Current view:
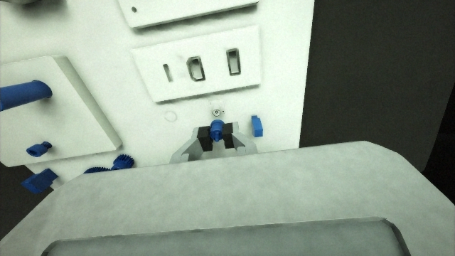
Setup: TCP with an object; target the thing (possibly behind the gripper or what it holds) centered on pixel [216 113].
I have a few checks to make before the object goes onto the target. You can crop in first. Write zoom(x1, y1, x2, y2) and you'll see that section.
zoom(170, 80, 270, 180)
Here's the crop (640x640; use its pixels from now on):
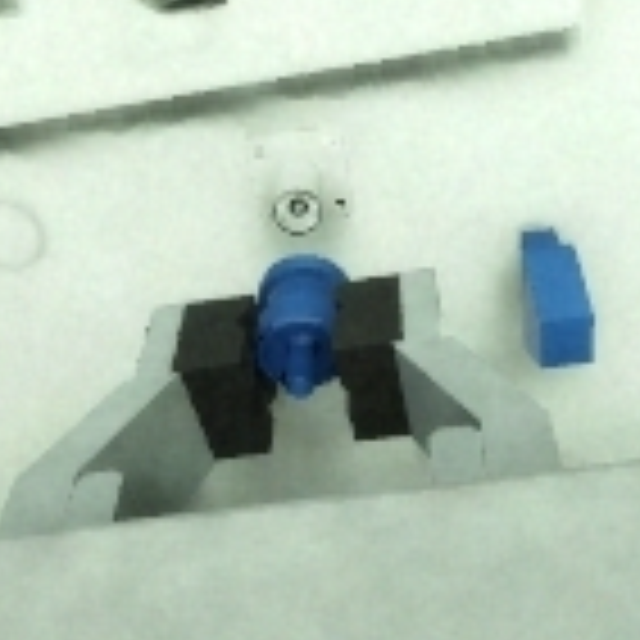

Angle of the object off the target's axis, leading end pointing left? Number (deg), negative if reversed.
0

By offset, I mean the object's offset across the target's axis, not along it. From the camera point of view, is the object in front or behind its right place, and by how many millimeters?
Behind, 6 mm

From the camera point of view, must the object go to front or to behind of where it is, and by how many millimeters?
To front, 6 mm

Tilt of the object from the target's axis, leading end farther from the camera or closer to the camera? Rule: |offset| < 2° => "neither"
closer

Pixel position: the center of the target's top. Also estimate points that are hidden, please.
[297, 212]

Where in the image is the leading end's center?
[306, 291]

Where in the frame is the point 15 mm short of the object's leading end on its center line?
[302, 354]

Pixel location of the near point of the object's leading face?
[309, 252]

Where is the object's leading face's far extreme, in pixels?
[303, 327]

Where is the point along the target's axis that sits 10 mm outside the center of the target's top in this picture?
[295, 238]

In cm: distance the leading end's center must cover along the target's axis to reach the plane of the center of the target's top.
1.6 cm

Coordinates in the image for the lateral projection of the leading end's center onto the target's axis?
[294, 255]

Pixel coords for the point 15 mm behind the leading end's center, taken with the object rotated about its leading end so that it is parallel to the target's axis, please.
[303, 342]

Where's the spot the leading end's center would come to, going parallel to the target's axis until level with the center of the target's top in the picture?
[308, 246]
